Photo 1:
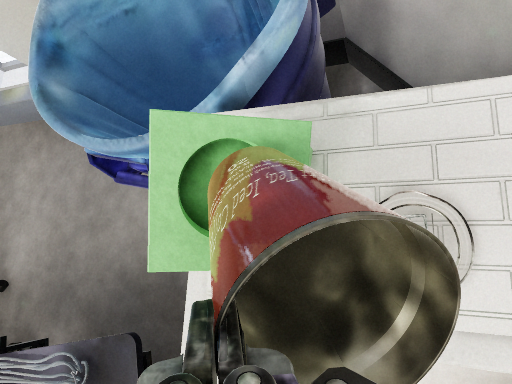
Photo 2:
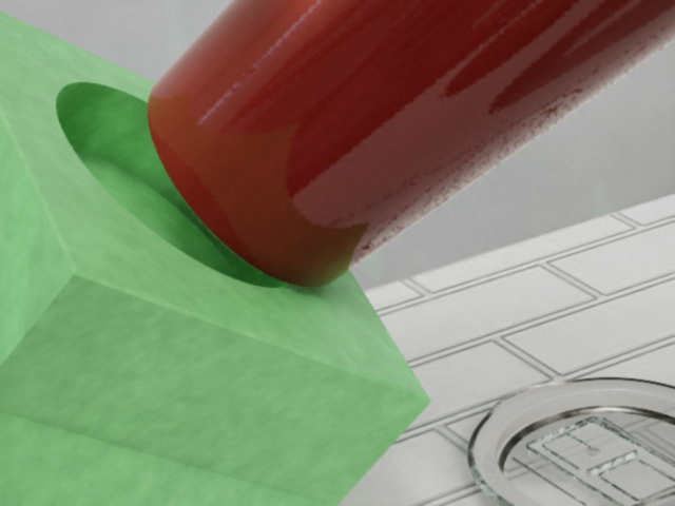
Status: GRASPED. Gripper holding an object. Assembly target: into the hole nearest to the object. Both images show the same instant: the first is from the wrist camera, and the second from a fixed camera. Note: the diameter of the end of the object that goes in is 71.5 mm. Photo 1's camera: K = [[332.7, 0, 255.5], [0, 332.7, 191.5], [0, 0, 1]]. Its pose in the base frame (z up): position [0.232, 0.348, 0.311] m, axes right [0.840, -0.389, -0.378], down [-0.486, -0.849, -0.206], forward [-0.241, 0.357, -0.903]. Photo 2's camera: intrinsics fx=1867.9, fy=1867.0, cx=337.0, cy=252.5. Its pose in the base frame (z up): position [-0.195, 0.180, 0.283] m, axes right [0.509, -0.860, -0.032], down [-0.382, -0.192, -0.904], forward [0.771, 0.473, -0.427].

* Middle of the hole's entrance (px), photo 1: (231, 190)
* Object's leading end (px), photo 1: (255, 192)
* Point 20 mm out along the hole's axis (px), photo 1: (235, 194)
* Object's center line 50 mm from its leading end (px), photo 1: (273, 221)
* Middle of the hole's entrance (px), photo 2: (181, 182)
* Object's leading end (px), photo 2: (245, 181)
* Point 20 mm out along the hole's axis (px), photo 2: (228, 124)
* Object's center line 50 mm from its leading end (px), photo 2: (381, 62)
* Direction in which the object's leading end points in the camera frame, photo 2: [-0.69, 0.57, 0.43]
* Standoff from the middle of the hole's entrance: 7.3 mm
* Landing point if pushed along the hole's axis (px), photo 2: (228, 202)
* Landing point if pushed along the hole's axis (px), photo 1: (253, 191)
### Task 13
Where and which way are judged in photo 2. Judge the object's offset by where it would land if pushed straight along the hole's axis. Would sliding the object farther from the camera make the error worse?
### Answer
Yes
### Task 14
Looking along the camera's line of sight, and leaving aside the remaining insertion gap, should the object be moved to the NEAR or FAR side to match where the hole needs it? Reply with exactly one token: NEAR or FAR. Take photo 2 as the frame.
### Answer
NEAR
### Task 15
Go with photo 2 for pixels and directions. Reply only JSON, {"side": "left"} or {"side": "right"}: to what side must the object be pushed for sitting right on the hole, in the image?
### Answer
{"side": "left"}
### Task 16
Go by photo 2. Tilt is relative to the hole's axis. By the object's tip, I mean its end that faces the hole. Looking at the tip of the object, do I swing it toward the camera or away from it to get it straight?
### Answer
Toward
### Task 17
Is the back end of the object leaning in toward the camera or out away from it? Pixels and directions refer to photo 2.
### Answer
toward
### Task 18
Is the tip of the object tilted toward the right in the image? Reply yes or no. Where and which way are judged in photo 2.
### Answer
no
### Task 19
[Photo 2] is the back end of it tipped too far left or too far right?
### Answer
right
